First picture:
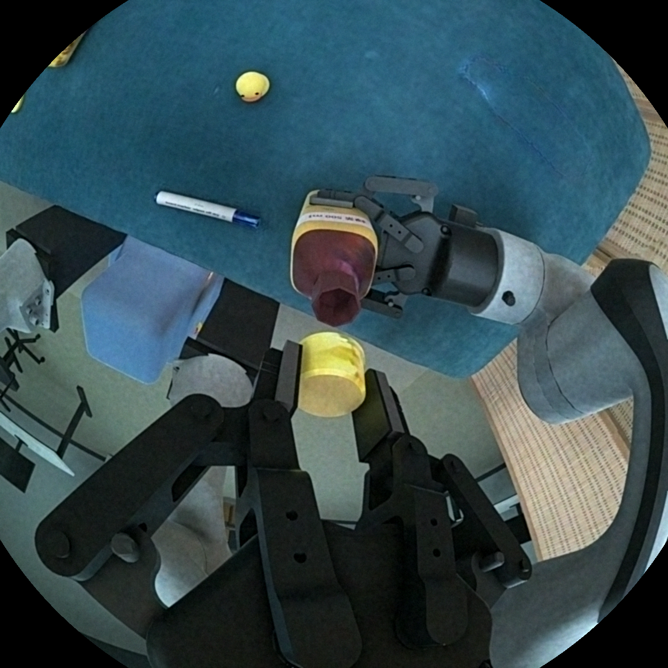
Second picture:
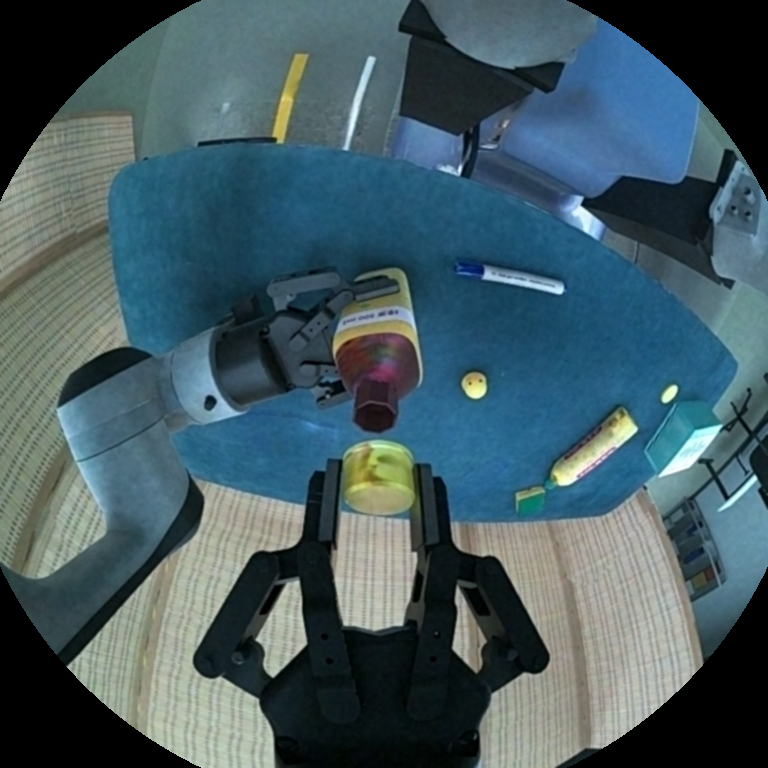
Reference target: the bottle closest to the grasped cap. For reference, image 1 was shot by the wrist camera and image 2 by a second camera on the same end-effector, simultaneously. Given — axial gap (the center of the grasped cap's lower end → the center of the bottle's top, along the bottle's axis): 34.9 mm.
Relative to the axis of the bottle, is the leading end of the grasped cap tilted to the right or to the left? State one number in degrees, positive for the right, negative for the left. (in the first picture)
2
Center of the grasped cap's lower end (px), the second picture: (378, 460)
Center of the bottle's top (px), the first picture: (336, 307)
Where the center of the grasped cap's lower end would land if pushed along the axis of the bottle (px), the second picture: (379, 410)
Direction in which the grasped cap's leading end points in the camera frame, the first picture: [0.00, -0.61, 0.79]
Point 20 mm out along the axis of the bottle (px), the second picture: (373, 444)
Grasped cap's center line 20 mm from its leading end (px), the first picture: (328, 393)
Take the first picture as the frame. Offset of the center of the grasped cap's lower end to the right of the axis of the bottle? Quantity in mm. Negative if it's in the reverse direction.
-5.0
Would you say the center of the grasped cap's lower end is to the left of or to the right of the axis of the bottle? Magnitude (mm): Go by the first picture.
Left, 5.0 mm
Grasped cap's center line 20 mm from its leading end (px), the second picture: (378, 496)
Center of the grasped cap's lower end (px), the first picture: (328, 359)
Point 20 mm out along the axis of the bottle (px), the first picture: (338, 330)
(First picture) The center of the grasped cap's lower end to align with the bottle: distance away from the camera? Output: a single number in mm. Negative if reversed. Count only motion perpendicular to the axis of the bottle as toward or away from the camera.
-4.8
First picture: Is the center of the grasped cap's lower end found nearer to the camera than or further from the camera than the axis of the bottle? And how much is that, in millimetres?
Further, 4.8 mm
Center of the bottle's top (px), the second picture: (374, 418)
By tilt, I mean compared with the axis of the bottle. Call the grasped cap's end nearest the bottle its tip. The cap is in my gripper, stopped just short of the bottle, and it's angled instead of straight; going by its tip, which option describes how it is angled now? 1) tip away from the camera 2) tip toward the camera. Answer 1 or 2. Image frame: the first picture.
1
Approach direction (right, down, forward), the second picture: [0.02, -0.62, 0.78]
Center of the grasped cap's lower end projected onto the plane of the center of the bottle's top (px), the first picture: (327, 315)
